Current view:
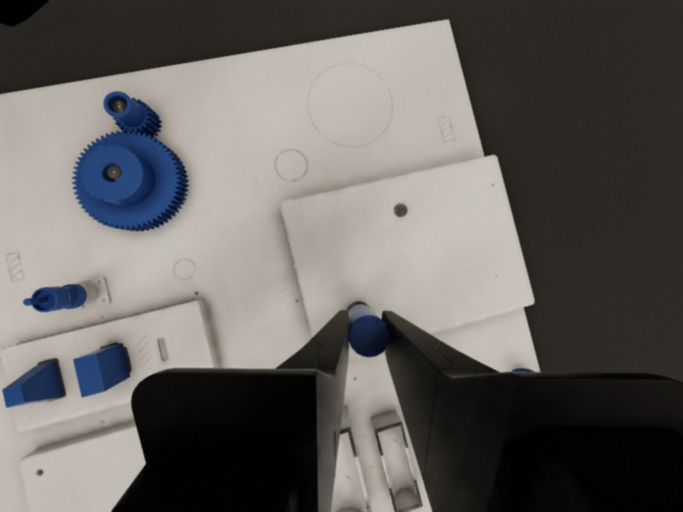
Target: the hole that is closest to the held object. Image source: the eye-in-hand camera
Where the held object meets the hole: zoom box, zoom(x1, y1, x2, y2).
zoom(320, 270, 420, 370)
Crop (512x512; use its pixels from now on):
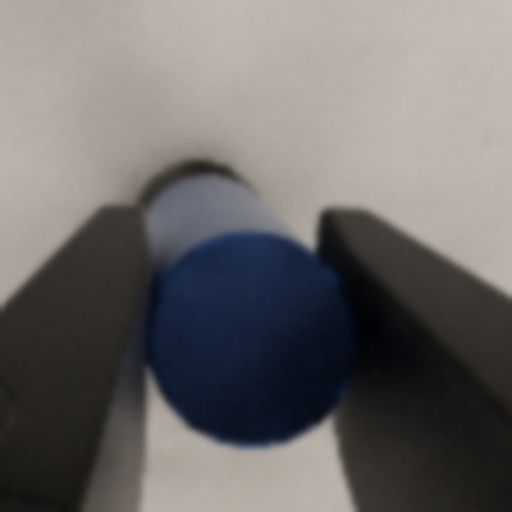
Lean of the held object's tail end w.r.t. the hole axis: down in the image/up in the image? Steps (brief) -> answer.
Leading end at (207, 243)
50 mm back along its center line: (251, 337)
If it were straight, that would be at (309, 396)
The difference has a component of 59.4 px up in the image
At about 13.4 px/mm, that's 59.4 / 13.4 = 4.4 mm
Its tail end leans asin(4.4 / 50) = 5° that way, so its leading end points down in the image
Answer: Up
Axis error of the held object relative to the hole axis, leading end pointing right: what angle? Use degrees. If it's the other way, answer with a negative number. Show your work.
Leading end at (207, 243)
50 mm back along its center line: (251, 337)
If it were straight, that would be at (309, 396)
The difference has a component of 56.4 px left
At about 13.06 px/mm, that's 56.4 / 13.06 = 4.3 mm
Its tail end leans asin(4.3 / 50) = 5° that way, so its leading end points right
Answer: 5
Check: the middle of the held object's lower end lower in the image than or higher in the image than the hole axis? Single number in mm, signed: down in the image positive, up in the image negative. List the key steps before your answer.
Leading end at (207, 243), hole at (198, 228)
Gap along the axis ≈ 7.6 mm
Pushed straight in, it lands at (198, 229)
Its miss has a component of 1.0 px down in the image
Scale that way ≈ 8.12 px/mm
Offset = 1.0 / 8.12 = 0.1 mm
Answer: 0.1
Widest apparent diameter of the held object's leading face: 140 px
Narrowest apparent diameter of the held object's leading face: 135 px
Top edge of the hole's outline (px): (197, 160)
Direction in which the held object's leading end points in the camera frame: [0.02, 0.12, 0.99]
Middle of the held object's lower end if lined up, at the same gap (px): (207, 242)
